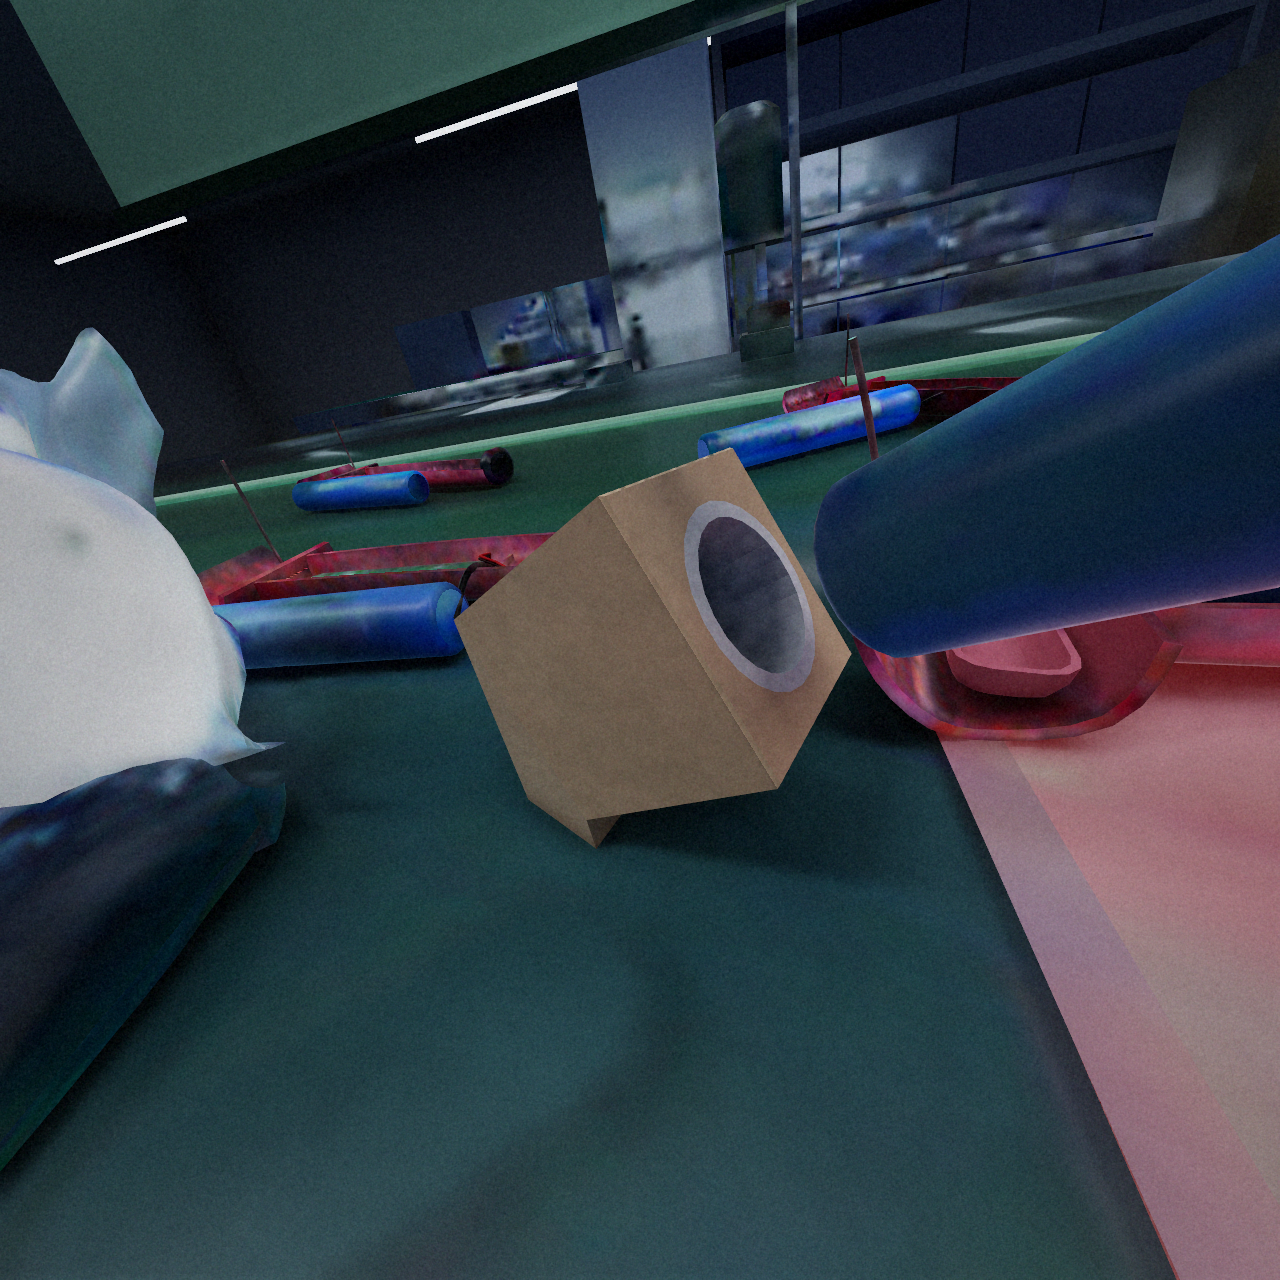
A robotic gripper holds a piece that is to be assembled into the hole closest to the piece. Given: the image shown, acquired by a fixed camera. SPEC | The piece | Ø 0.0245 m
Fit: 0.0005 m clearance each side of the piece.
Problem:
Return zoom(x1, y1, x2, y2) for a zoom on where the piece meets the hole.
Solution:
zoom(630, 300, 1280, 950)
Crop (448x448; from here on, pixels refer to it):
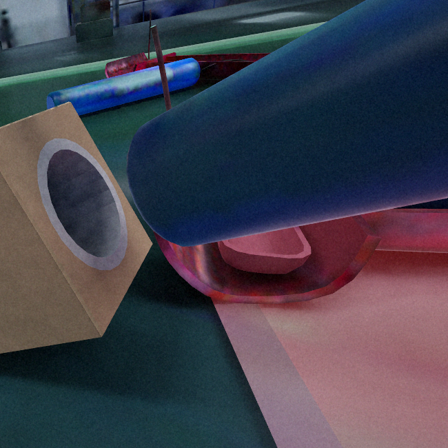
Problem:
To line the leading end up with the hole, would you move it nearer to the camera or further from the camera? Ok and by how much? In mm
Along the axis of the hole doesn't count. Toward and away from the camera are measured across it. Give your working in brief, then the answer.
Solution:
Leading end at x=164, y=185, hole at x=86, y=201
Gap along the axis ≈ 15.8 mm
Pushed straight in, it lands at x=96, y=215
Its miss has a component of 2.8 px further from the camera
Scale that way ≈ 2.24 px/mm
Offset = 2.8 / 2.24 = 1.2 mm
Answer: nearer, 1.2 mm
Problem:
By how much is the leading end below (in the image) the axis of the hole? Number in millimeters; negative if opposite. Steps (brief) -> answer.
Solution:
Leading end at x=164, y=185, hole at x=86, y=201
Gap along the axis ≈ 15.8 mm
Pushed straight in, it lands at x=96, y=215
Its miss has a component of 16.8 px toward the bottom of the picture
Scale that way ≈ 4.52 px/mm
Offset = 16.8 / 4.52 = 3.7 mm
Answer: 3.7
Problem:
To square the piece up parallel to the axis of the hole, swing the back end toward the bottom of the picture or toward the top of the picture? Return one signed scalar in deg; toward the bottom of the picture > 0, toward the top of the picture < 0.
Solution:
-3
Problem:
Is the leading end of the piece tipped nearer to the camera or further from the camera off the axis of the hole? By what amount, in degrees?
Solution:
further, 14°
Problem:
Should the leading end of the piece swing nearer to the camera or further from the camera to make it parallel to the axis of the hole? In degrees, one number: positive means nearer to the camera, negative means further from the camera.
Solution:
14
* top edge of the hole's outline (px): x=62, y=149
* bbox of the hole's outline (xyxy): [46, 149, 120, 257]
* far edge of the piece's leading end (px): x=194, y=171
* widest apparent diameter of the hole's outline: 117 px
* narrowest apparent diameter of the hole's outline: 59 px
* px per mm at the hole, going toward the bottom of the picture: 4.5
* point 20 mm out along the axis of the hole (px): x=175, y=158
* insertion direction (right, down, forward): [-0.66, 0.33, 0.68]
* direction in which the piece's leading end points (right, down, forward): [-0.51, 0.21, 0.83]
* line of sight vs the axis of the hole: 61°
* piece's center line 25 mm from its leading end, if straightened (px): x=329, y=113
